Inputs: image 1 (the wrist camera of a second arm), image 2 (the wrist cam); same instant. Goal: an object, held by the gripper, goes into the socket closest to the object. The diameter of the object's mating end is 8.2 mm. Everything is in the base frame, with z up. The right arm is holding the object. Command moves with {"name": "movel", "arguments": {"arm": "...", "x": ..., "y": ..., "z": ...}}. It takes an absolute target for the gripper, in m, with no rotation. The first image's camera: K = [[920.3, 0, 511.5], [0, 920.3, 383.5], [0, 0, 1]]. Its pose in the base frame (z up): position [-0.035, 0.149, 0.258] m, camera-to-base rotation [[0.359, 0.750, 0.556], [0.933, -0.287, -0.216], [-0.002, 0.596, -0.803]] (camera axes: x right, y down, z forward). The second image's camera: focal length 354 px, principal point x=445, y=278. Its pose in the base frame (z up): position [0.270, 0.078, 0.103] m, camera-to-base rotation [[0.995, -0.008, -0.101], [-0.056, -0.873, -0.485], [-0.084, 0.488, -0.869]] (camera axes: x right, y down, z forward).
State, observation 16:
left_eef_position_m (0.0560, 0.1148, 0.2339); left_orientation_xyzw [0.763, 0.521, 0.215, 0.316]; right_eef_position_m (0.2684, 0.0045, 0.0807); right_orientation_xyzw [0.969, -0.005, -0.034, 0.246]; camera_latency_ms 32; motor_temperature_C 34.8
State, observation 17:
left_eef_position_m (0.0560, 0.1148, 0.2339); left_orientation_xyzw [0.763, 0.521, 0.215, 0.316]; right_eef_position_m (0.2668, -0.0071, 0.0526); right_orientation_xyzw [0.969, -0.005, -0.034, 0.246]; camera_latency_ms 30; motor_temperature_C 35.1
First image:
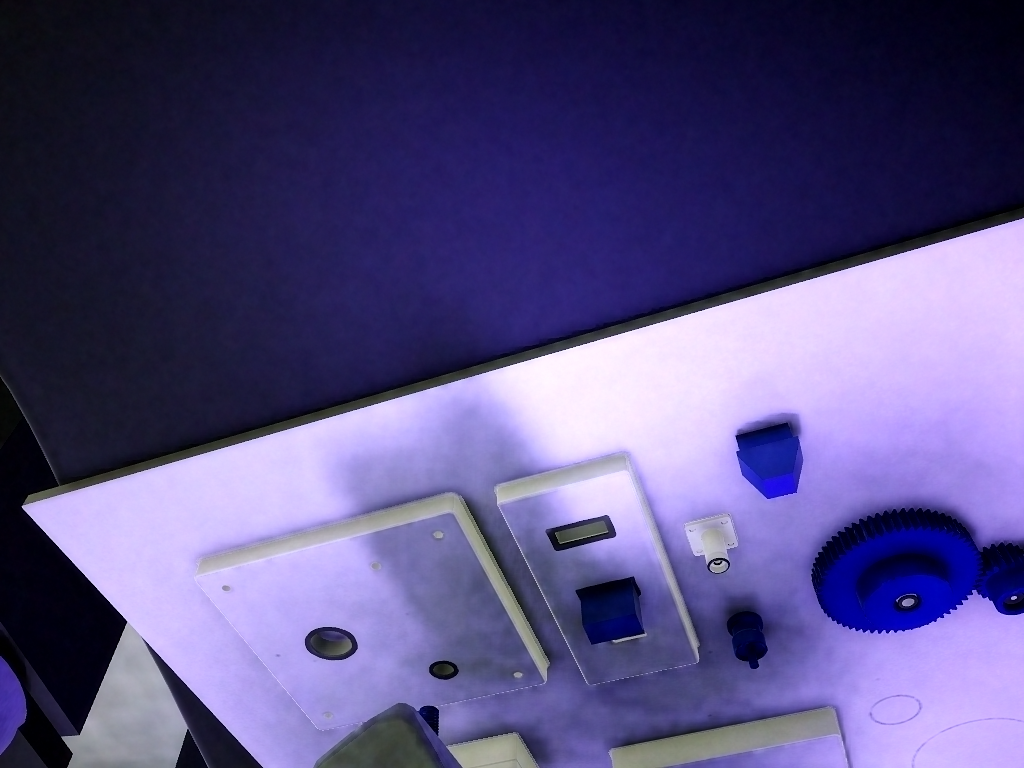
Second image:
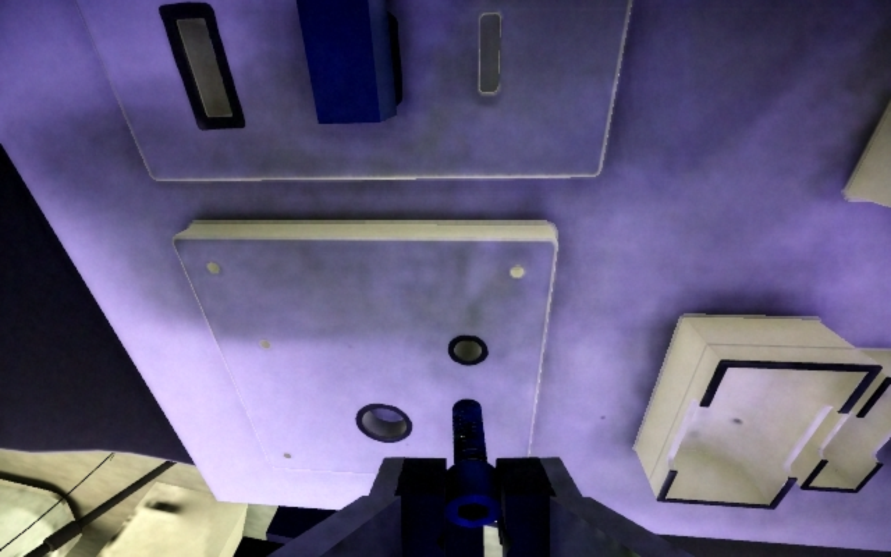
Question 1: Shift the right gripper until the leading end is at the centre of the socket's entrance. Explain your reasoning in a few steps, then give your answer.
Now at (0.2668, -0.0071, 0.0526)
Move by (-0.0001, 0.0053, -0.0181)
x: 0.2668 - 0.0001 = 0.2667
y: -0.0071 + 0.0053 = -0.0018
z: 0.0526 - 0.0181 = 0.0345
Answer: {"name": "movel", "arguments": {"arm": "right", "x": 0.2667, "y": -0.0018, "z": 0.0345}}
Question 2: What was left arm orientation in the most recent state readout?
[0.763, 0.521, 0.215, 0.316]
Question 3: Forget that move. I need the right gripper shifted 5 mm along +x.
{"name": "movel", "arguments": {"arm": "right", "x": 0.2718, "y": -0.0071, "z": 0.0526}}
